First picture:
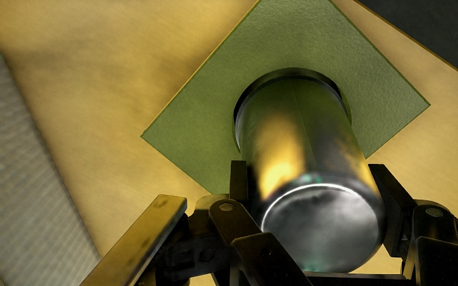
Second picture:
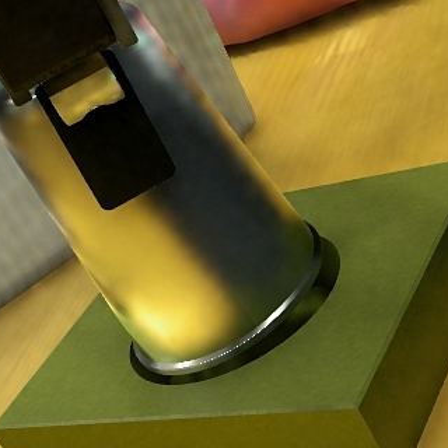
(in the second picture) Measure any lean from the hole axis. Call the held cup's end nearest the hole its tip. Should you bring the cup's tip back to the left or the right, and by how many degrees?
The left, 5°

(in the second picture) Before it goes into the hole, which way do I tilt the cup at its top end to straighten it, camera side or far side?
Far side
